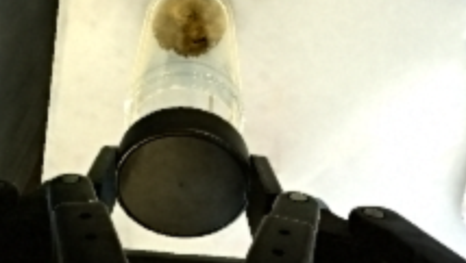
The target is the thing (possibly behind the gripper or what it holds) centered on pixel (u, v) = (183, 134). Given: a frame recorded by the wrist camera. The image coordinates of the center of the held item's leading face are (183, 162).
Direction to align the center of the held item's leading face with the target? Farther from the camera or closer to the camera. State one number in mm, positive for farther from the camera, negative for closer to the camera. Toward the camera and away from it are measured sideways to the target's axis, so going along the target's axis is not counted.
-11.4

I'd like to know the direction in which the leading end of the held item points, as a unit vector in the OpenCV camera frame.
[0.04, -0.45, 0.89]

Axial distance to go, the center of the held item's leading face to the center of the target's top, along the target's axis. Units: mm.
2.6 mm

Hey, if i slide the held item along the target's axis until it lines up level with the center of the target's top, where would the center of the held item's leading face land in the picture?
(183, 158)

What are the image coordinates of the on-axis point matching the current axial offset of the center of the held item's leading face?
(182, 138)
